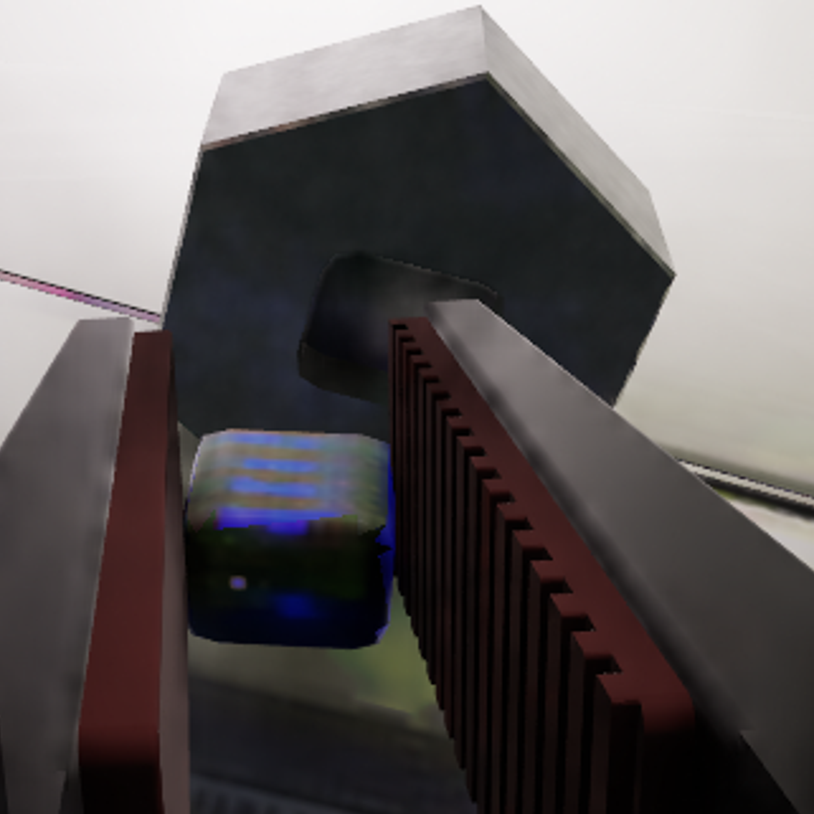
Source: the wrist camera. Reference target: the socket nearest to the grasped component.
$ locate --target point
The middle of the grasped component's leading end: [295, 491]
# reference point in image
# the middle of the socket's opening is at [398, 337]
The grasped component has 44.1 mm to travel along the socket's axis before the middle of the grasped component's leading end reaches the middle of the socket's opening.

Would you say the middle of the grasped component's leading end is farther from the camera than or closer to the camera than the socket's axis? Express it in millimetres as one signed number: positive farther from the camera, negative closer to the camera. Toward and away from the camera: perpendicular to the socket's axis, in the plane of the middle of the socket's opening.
-7.1
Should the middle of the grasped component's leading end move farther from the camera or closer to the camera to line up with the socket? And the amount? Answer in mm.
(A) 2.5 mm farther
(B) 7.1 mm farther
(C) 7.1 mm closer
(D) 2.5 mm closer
B
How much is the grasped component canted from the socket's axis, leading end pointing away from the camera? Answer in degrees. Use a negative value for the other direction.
-1
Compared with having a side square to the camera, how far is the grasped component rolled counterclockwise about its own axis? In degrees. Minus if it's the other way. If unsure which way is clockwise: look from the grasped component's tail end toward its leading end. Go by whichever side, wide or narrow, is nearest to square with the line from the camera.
5
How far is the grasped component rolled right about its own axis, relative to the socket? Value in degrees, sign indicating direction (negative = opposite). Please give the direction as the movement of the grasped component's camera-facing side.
-14
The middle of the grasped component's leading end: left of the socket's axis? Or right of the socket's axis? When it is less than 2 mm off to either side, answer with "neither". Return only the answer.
left
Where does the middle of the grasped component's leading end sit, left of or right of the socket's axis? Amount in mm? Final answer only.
left, 9.0 mm
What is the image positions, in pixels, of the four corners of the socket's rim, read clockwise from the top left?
[329, 242], [514, 292], [463, 426], [288, 380]
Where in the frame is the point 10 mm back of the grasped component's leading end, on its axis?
[287, 560]
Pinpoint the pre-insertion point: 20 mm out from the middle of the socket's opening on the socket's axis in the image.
[396, 428]
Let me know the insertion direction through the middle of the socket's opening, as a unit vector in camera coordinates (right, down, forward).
[0.08, -0.59, 0.80]
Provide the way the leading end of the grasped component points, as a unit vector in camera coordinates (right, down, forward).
[0.08, -0.61, 0.79]
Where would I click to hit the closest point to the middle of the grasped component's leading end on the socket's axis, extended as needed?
[394, 565]
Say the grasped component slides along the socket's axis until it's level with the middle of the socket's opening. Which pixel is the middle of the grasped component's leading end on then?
[321, 274]
